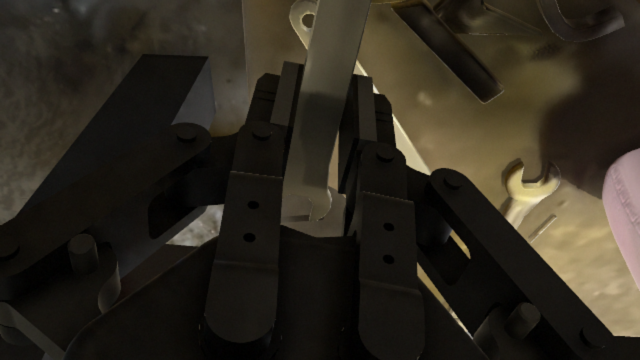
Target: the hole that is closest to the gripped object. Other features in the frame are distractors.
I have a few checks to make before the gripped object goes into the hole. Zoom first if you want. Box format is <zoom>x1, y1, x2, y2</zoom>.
<zoom>120, 20, 380, 280</zoom>
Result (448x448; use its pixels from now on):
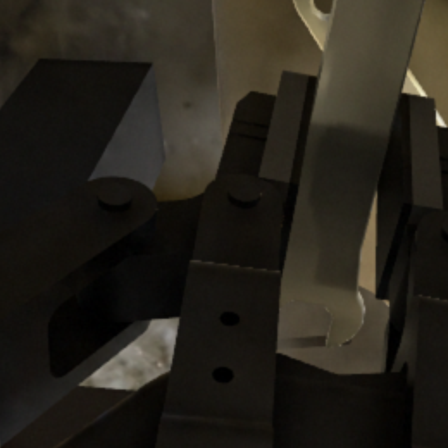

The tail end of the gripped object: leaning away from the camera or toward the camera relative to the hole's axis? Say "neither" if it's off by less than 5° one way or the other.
toward

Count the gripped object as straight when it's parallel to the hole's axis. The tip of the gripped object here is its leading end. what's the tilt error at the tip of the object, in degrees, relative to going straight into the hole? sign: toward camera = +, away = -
-11°

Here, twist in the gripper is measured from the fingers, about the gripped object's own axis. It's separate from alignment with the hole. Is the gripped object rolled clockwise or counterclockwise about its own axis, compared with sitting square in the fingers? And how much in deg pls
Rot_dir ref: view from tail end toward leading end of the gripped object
1° clockwise

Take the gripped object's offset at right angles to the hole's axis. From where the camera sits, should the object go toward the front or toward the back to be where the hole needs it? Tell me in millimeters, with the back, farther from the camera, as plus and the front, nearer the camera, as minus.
+5.3 mm

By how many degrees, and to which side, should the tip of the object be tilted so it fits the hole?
16° to the right

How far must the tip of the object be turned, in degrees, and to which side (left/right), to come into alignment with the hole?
16 degrees, right
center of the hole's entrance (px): x=296, y=342
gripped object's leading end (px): x=300, y=339
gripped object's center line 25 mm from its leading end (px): x=316, y=270
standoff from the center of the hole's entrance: 5.6 mm
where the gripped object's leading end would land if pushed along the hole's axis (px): x=303, y=355
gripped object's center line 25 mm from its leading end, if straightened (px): x=281, y=260
